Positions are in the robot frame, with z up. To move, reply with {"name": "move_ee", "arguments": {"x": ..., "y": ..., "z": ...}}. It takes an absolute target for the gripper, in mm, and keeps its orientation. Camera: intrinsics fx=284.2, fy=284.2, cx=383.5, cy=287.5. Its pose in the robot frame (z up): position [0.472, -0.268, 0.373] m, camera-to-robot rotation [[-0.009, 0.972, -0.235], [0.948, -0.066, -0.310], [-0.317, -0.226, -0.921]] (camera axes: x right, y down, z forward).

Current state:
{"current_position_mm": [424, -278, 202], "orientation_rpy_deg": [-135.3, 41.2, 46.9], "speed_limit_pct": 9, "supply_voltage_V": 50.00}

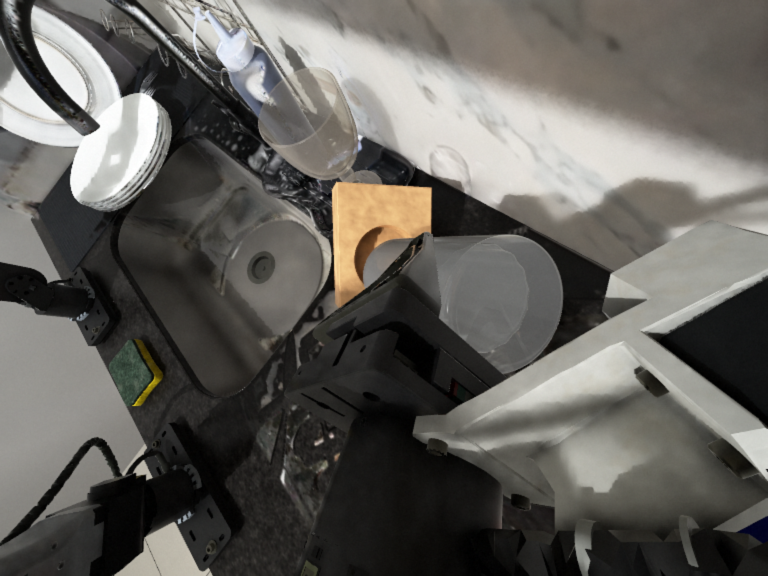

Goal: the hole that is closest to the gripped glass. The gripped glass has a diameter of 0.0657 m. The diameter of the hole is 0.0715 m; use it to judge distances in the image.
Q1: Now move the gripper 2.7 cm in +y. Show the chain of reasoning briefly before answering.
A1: Now at [424, -278, 202]
Move by [0, 27, 0]
x: 424 + 0 = 424
y: -278 + 27 = -251
z: 202 + 0 = 202
Answer: {"name": "move_ee", "arguments": {"x": 424, "y": -251, "z": 202}}
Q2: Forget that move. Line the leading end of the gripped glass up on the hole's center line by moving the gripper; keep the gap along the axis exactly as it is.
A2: {"name": "move_ee", "arguments": {"x": 412, "y": -274, "z": 204}}
